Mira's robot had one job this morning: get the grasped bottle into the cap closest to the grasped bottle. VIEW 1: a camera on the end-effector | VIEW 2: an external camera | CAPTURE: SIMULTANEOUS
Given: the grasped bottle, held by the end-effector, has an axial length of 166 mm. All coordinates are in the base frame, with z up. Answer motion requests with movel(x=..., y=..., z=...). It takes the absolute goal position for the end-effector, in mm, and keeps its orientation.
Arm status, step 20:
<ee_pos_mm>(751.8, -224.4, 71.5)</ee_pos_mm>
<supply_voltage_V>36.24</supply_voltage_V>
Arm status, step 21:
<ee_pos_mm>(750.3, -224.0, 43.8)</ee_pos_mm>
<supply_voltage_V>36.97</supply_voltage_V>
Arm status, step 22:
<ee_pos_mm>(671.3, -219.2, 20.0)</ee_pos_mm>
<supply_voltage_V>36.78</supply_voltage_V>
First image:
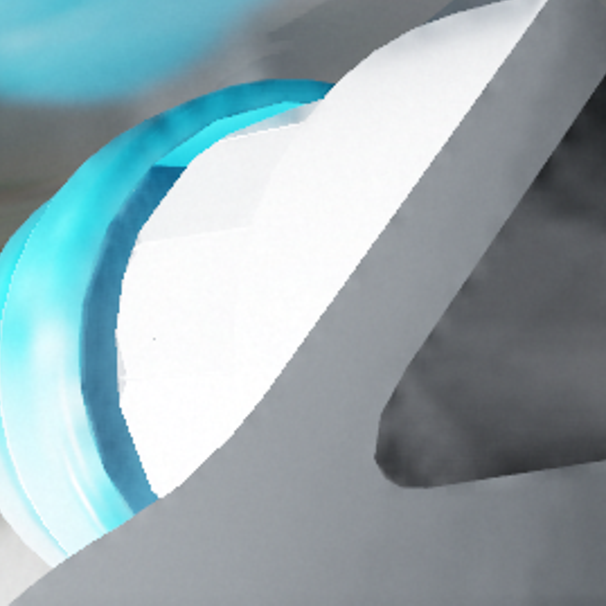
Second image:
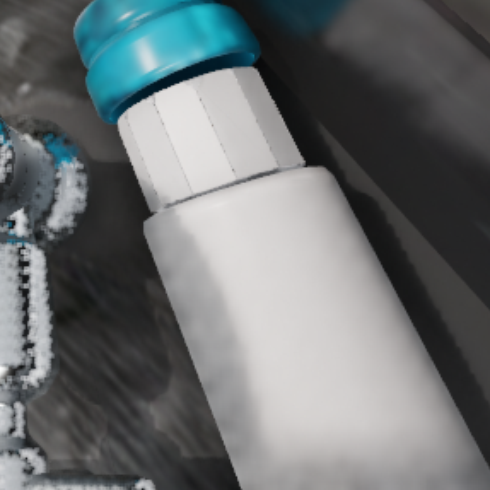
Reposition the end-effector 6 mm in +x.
movel(x=677.3, y=-219.2, z=20.0)

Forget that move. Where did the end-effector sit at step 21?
(750.3, -224.0, 43.8)

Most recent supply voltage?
36.78 V
